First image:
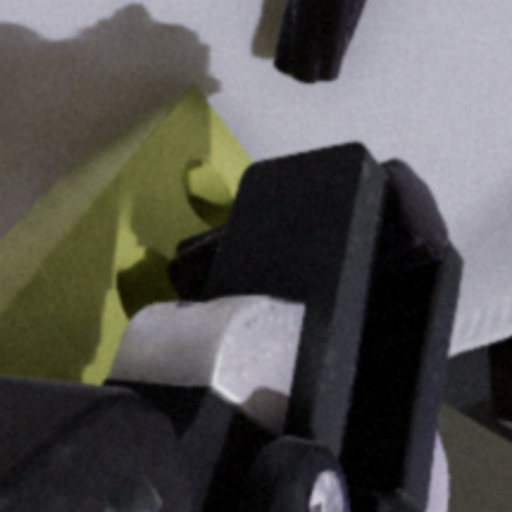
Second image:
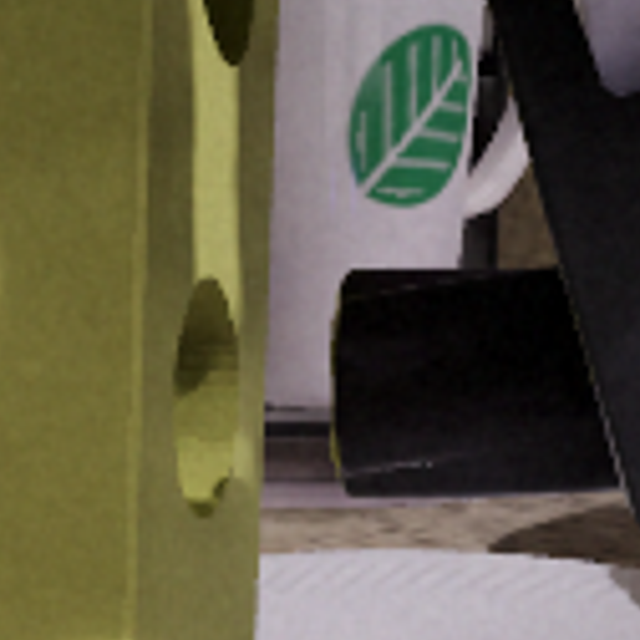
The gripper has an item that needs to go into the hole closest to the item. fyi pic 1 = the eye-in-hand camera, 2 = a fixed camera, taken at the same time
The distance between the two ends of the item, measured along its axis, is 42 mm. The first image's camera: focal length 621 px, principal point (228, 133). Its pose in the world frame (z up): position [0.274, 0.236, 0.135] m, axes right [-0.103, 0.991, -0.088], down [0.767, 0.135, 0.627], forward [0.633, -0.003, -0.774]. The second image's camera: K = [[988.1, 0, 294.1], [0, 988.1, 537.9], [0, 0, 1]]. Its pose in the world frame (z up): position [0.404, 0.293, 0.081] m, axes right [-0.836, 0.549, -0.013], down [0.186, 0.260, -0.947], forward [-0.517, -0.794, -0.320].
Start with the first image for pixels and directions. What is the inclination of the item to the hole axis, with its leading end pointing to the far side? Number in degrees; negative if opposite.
0.7
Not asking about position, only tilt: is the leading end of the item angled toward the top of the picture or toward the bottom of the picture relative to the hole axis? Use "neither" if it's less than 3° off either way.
up
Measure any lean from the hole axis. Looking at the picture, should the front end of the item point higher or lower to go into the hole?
lower
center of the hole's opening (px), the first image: (154, 291)
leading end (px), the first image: (196, 283)
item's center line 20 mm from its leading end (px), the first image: (293, 247)
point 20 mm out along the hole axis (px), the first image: (239, 250)
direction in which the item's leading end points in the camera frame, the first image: [-0.79, 0.40, 0.48]
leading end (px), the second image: (333, 386)
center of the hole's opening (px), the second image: (210, 401)
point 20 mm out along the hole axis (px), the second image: (476, 407)
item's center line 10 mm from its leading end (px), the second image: (471, 382)
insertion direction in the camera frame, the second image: [-0.98, -0.05, 0.18]
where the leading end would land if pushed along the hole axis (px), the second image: (206, 383)
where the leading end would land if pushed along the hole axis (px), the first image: (156, 301)
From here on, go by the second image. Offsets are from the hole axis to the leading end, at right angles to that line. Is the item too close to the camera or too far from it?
Too close
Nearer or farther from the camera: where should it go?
farther
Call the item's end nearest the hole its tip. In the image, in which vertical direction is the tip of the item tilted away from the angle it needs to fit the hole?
Down
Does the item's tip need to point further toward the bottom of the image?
No
